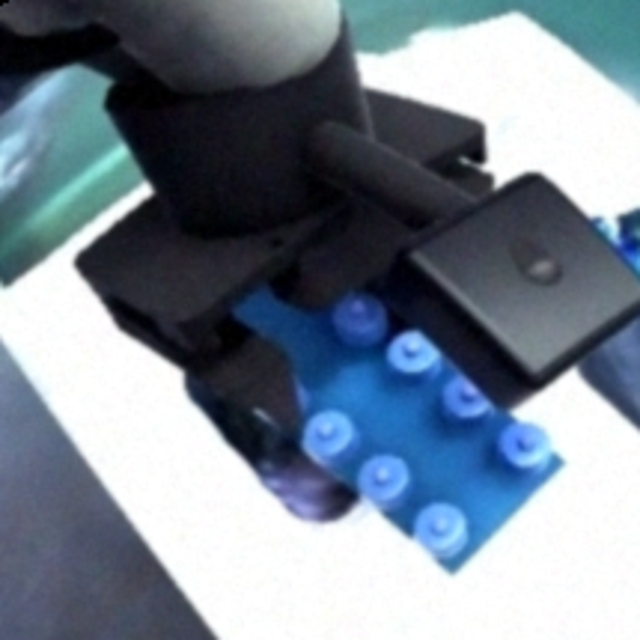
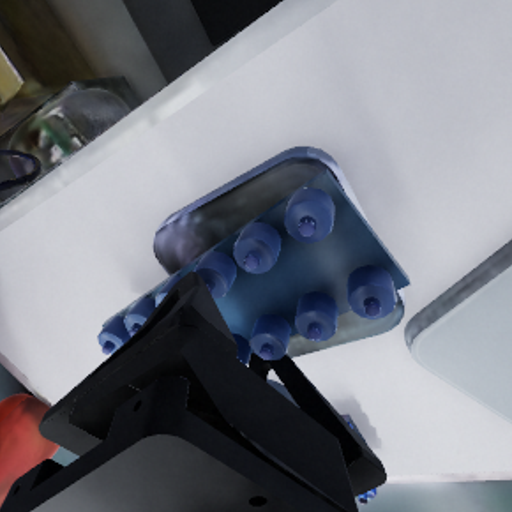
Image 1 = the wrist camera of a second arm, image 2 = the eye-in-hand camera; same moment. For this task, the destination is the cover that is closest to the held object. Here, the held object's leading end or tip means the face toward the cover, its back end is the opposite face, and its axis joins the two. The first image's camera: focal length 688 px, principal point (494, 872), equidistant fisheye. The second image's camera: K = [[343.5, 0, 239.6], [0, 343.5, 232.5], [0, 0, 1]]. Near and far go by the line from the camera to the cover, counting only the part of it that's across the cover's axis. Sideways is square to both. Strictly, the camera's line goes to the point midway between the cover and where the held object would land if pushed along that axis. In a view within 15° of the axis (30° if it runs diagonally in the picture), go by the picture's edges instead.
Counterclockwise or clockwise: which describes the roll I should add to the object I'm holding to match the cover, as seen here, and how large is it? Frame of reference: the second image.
Clockwise, 8°.

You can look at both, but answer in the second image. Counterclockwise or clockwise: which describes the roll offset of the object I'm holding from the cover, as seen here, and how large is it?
Counterclockwise, 8°.

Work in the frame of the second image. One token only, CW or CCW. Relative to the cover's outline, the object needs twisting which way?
CW

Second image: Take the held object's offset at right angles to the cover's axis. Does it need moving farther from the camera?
No.

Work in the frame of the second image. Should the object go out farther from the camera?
No

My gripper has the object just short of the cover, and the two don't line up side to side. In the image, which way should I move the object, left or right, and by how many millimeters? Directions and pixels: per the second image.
Right, 19 mm

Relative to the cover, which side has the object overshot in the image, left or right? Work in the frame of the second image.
Left

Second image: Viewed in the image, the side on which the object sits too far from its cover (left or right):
Left

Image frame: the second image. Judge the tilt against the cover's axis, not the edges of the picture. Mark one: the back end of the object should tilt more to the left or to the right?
right

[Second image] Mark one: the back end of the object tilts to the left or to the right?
left

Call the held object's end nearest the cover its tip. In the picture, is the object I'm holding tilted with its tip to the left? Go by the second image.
No
